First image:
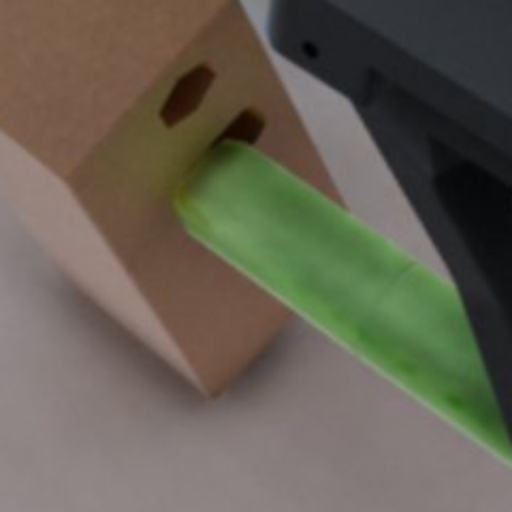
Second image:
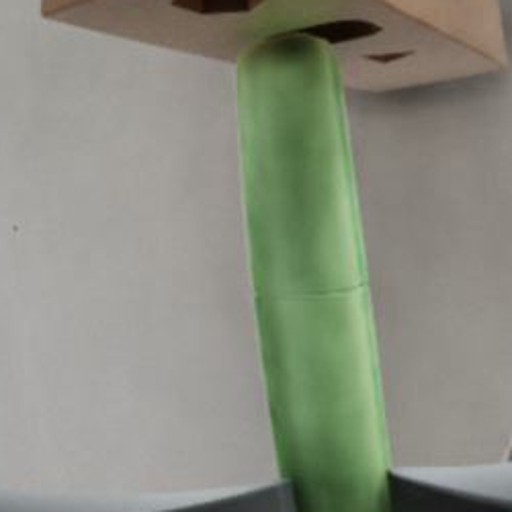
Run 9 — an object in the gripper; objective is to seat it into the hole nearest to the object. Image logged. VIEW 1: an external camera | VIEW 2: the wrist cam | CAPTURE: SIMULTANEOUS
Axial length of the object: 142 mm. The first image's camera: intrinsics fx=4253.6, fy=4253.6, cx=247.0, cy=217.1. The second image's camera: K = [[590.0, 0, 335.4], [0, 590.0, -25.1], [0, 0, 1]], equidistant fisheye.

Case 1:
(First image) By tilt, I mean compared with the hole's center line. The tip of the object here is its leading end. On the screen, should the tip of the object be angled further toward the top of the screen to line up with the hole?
Yes

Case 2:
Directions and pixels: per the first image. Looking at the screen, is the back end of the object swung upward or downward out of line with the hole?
upward

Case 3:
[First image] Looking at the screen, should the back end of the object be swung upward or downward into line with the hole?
downward

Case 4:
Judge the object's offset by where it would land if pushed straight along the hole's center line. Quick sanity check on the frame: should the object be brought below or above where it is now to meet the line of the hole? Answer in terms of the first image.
Above

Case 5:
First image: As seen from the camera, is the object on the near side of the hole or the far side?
near
